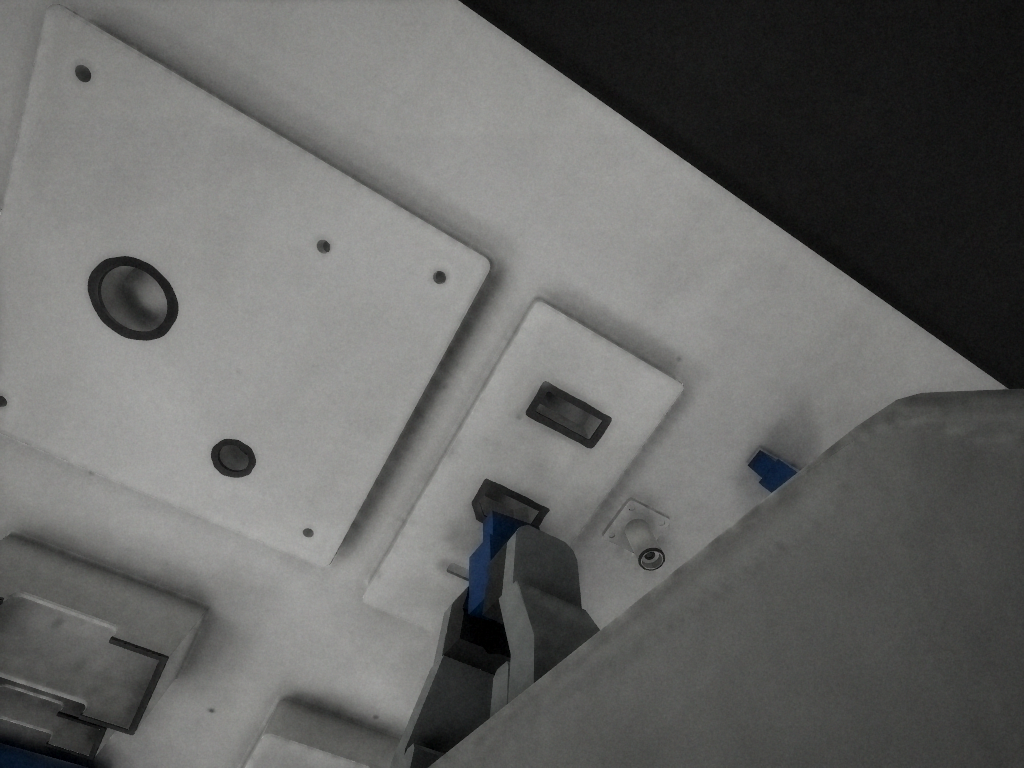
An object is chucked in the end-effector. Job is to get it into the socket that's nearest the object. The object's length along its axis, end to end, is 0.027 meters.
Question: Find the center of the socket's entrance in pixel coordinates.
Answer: (507, 511)
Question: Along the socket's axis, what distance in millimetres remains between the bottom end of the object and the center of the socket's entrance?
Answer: 3.9 mm
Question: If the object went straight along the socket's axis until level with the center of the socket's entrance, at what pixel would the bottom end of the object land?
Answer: (509, 518)
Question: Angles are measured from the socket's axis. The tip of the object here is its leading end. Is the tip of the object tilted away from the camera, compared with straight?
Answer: No
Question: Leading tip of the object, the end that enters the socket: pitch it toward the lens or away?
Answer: Away
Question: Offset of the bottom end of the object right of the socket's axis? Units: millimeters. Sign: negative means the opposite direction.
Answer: 0.7
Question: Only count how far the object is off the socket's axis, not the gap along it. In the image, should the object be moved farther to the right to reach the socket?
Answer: No
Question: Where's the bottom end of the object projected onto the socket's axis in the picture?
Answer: (507, 518)
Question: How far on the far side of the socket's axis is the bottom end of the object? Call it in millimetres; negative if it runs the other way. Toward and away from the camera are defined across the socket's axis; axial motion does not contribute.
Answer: 2.7
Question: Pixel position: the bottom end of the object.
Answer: (509, 526)
